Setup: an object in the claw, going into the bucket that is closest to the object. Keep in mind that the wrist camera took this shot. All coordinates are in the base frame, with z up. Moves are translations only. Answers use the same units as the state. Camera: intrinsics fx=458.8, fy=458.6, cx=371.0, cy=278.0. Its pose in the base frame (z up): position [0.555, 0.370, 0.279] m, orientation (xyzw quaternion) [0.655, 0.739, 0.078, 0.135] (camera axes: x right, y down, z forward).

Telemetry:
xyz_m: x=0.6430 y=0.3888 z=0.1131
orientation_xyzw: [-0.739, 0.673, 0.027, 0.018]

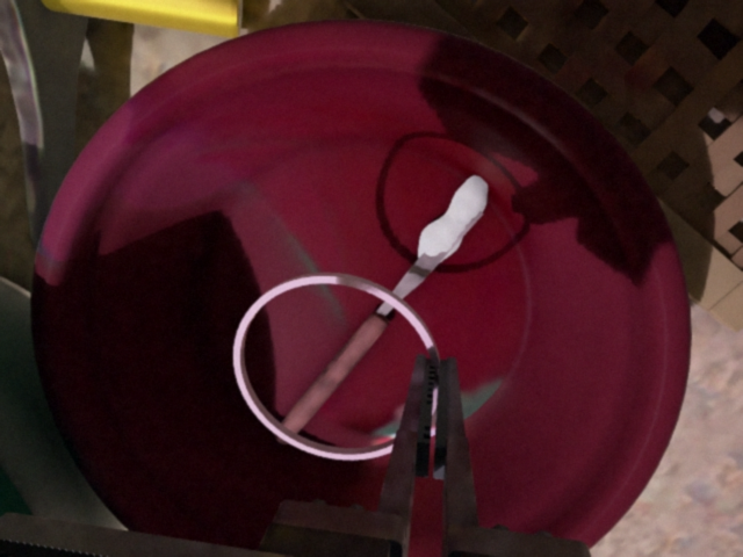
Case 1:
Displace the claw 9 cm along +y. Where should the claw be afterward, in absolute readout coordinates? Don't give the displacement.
x=0.6430 y=0.4788 z=0.1131
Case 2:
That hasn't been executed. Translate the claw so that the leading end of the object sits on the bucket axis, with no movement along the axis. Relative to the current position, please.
x=0.0207 y=-0.0029 z=0.0000
